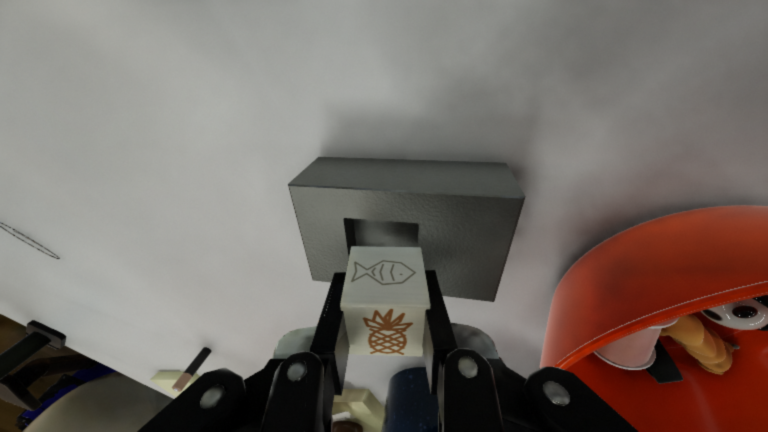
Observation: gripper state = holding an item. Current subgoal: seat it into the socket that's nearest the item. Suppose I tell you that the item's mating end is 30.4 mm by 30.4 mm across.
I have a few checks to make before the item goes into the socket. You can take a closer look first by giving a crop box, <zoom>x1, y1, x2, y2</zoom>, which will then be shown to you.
<zoom>290, 150, 480, 340</zoom>
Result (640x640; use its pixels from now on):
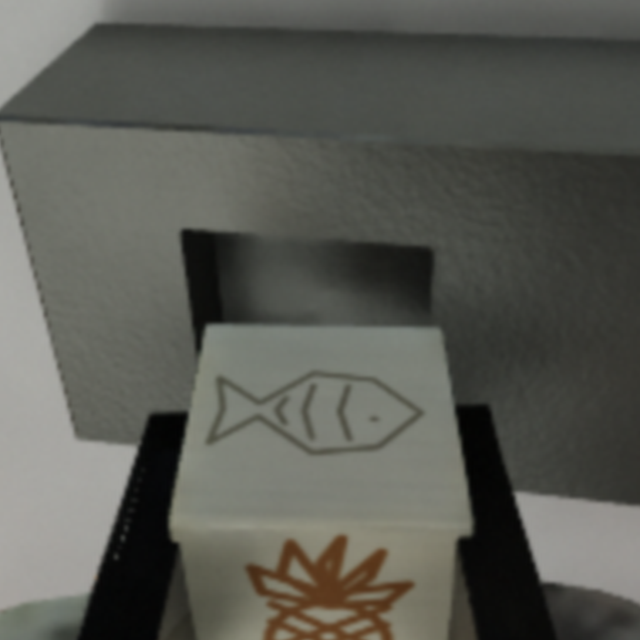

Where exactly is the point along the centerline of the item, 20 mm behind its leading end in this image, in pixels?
[320, 532]

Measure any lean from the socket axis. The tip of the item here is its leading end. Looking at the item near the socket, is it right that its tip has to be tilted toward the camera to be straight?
Yes

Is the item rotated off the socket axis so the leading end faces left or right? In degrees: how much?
9° left

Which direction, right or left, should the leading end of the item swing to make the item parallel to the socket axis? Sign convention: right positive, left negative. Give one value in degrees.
9

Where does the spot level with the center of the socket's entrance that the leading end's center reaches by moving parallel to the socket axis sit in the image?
[333, 363]

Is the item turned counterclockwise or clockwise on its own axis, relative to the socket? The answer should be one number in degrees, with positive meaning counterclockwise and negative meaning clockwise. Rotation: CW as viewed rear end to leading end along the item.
-2

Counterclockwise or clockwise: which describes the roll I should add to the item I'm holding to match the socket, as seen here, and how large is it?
Counterclockwise, 2°.

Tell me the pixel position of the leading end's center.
[321, 409]

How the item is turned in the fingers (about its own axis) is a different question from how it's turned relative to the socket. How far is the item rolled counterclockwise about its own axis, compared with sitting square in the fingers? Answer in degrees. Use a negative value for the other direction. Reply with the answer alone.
-1

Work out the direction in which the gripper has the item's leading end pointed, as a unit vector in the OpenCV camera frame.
[0.01, -0.54, 0.84]

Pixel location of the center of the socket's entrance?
[308, 337]

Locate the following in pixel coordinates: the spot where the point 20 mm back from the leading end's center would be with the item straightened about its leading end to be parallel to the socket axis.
[292, 531]

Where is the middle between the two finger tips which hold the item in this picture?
[320, 464]

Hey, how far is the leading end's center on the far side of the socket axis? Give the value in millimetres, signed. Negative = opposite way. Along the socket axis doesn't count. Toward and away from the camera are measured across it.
3.6

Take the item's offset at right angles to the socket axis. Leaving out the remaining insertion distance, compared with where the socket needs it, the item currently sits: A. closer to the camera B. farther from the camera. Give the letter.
B

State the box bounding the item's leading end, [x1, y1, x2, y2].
[203, 321, 443, 487]
